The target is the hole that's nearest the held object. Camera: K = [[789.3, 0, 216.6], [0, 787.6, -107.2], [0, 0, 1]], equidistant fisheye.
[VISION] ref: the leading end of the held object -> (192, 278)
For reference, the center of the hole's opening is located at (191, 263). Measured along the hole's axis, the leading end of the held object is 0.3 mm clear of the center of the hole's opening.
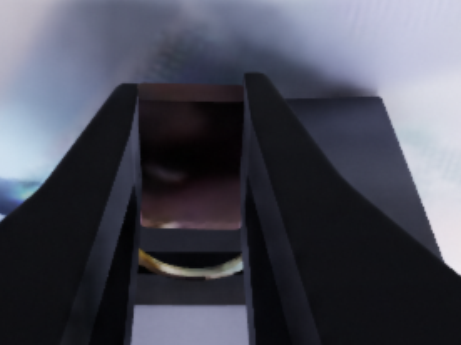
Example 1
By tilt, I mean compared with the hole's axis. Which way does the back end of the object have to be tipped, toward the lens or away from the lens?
Away from the lens
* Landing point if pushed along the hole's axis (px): (192, 279)
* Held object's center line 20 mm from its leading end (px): (191, 211)
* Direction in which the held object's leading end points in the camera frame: [-0.02, 0.88, 0.48]

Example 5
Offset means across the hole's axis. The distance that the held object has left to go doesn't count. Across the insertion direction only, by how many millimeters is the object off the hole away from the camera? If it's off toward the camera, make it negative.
-4 mm

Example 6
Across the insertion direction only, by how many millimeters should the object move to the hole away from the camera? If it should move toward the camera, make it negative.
+4 mm

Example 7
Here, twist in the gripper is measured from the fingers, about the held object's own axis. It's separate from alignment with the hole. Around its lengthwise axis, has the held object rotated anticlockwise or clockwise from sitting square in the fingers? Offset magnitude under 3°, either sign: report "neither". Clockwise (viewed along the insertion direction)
neither
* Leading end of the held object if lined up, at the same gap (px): (191, 262)
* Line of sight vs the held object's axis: 33°
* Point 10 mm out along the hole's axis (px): (190, 223)

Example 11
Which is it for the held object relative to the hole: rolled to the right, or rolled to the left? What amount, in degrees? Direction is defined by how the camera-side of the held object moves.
2° left
